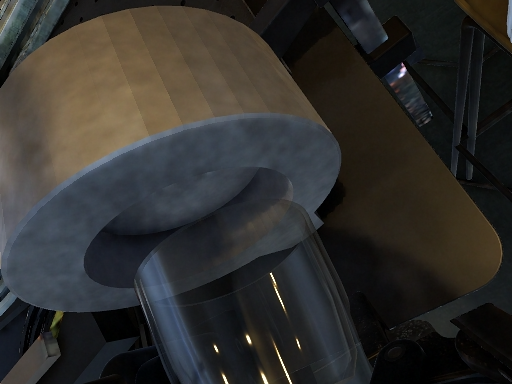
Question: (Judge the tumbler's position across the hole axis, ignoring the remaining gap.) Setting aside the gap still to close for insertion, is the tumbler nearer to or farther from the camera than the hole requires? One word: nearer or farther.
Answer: farther
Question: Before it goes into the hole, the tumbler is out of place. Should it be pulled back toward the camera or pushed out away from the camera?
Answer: Pulled back
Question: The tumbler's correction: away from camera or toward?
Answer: Toward the camera.
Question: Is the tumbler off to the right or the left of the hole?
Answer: It's off to the right.
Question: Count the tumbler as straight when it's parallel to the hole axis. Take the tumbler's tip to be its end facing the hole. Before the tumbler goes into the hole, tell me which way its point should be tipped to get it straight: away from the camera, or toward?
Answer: Toward
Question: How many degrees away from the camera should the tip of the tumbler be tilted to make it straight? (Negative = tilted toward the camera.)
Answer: -7°
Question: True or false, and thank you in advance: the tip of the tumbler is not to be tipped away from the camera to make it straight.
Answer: True
